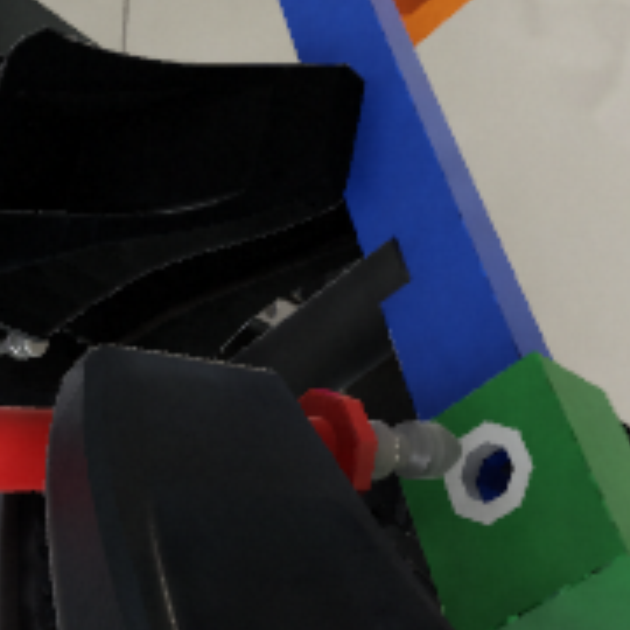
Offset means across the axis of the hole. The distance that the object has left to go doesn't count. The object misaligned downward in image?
No
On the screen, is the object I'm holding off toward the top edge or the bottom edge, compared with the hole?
top
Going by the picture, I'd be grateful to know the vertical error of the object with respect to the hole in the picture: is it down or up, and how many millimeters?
Up, 0.6 mm
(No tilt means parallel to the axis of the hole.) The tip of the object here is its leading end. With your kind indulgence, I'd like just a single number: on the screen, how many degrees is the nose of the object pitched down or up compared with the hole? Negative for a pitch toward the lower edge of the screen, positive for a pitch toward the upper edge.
+15°
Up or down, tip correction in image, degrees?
Down 15°
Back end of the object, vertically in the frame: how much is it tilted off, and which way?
15°, down
